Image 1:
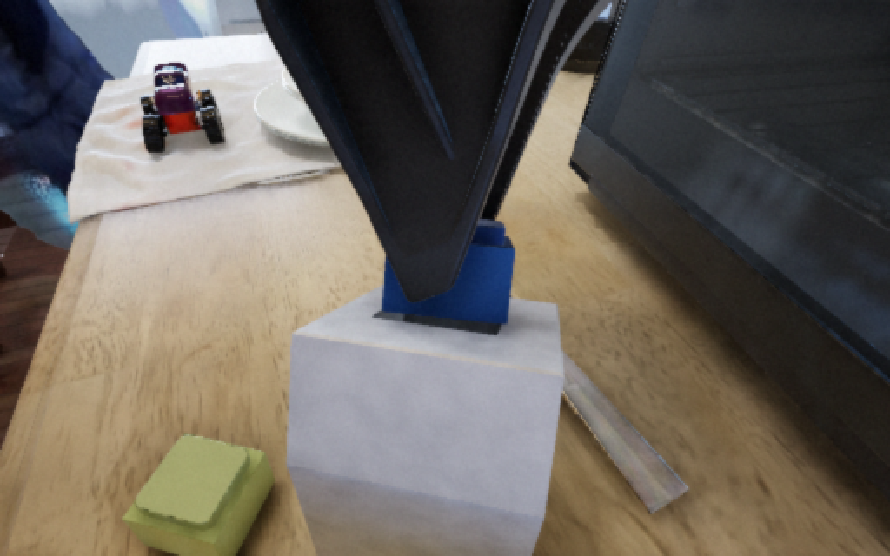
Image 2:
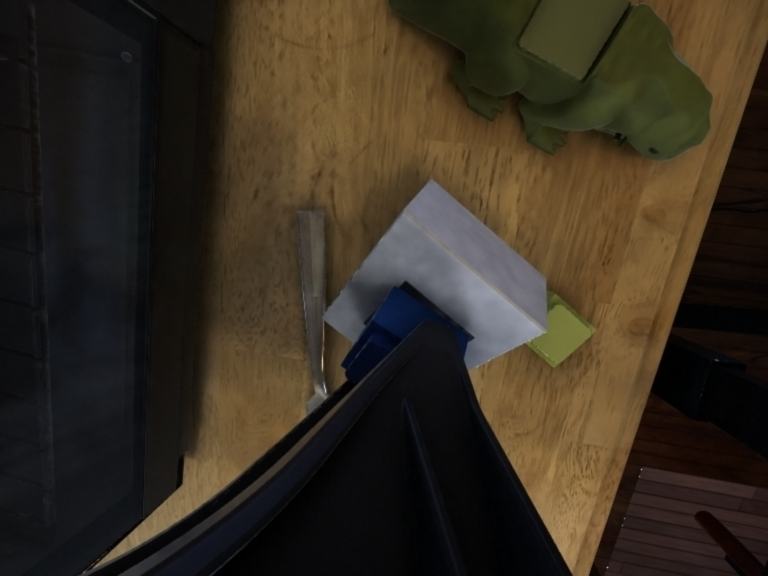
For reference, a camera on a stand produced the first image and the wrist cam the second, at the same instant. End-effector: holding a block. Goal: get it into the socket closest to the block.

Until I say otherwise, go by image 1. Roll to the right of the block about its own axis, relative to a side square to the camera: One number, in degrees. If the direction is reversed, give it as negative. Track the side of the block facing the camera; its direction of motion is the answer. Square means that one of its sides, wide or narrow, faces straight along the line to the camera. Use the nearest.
-3
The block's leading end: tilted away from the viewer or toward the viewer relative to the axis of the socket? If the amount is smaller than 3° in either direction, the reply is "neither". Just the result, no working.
neither
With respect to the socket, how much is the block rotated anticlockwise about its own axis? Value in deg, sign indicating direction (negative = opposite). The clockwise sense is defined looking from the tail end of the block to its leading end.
7
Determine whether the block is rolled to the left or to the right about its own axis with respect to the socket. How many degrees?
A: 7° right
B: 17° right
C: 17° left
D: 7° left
A
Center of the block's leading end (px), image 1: (448, 304)
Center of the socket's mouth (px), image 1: (445, 311)
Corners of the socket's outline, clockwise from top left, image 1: (370, 317), (405, 293), (507, 307), (497, 335)
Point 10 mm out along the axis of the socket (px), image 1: (448, 277)
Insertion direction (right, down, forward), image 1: [-0.09, 0.98, 0.18]
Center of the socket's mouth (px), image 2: (414, 329)
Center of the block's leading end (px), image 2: (410, 333)
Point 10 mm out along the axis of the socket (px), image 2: (405, 347)
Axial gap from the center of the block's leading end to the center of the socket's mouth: 2 mm
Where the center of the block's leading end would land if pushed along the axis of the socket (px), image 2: (412, 329)
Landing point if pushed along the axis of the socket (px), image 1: (447, 311)
